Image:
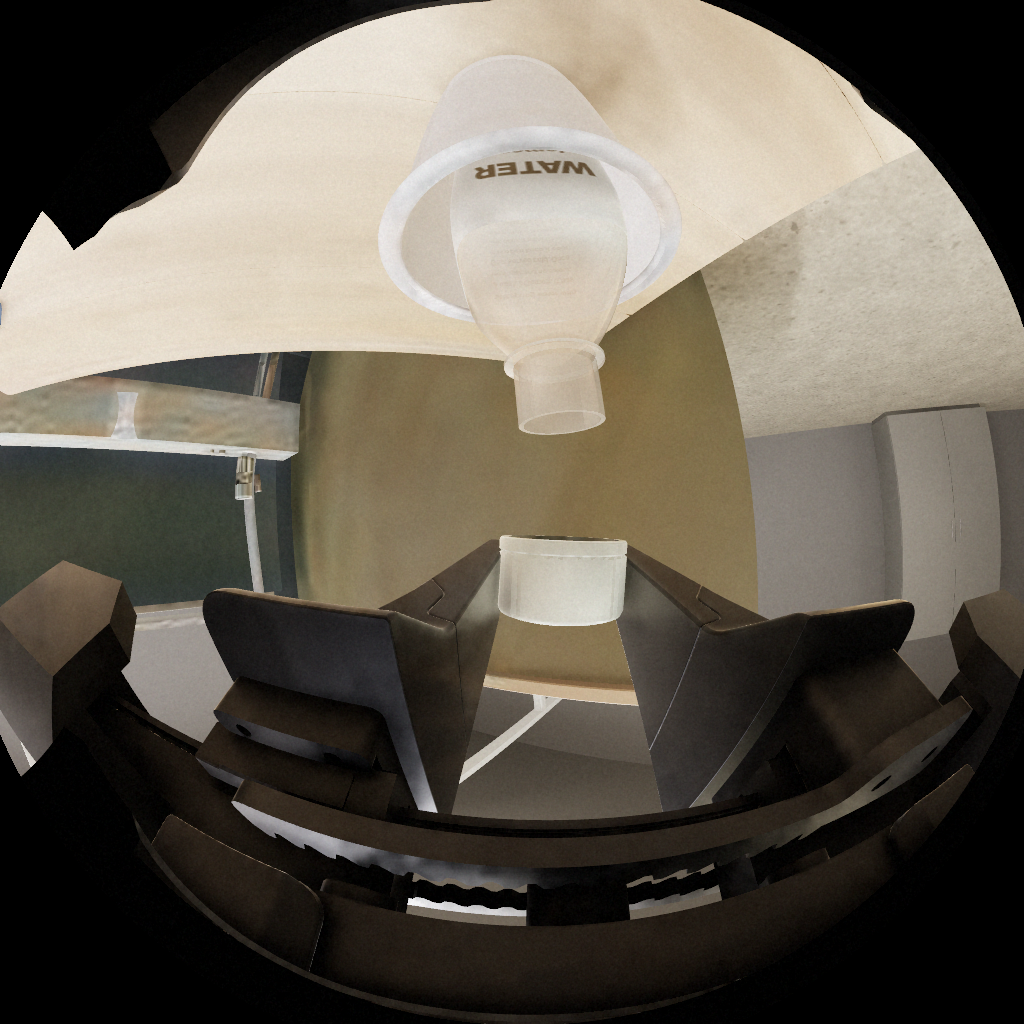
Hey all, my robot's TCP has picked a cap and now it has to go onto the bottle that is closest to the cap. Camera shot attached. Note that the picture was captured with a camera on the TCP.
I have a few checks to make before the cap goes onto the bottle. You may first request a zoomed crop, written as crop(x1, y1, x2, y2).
crop(340, 330, 710, 700)
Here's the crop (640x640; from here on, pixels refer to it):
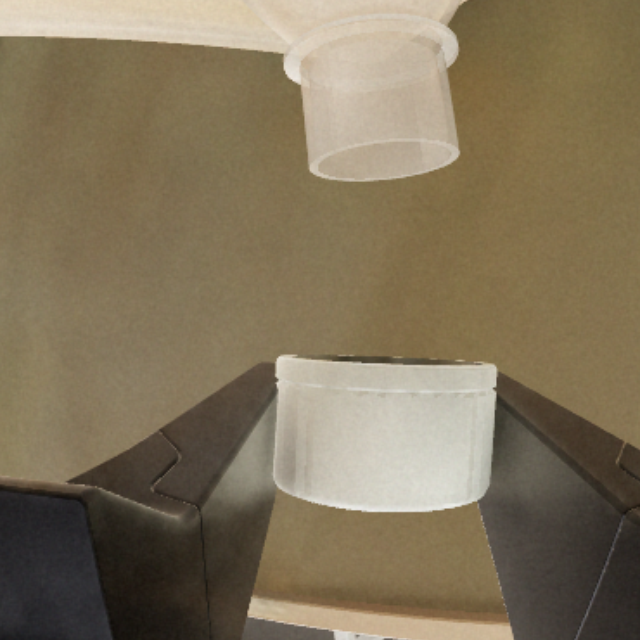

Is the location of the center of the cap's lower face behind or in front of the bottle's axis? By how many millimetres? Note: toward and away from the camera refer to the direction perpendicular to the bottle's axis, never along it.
8.0 mm in front

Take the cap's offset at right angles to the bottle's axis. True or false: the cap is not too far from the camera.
True

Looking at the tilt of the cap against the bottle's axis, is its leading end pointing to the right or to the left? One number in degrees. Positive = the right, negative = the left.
7

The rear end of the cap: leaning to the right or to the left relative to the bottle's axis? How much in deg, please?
7° left

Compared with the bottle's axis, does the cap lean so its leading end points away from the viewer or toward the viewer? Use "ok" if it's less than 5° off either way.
ok

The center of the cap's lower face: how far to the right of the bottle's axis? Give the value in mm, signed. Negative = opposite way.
-2.7

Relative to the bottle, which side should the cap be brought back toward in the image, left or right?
Right
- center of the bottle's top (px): [384, 162]
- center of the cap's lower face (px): [387, 359]
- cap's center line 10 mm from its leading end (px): [383, 427]
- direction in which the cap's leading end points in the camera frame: [0.04, -1.00, 0.03]
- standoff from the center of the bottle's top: 31.8 mm
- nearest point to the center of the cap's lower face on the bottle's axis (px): [404, 357]
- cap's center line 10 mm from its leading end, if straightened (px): [392, 427]
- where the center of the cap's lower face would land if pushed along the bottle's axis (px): [366, 150]
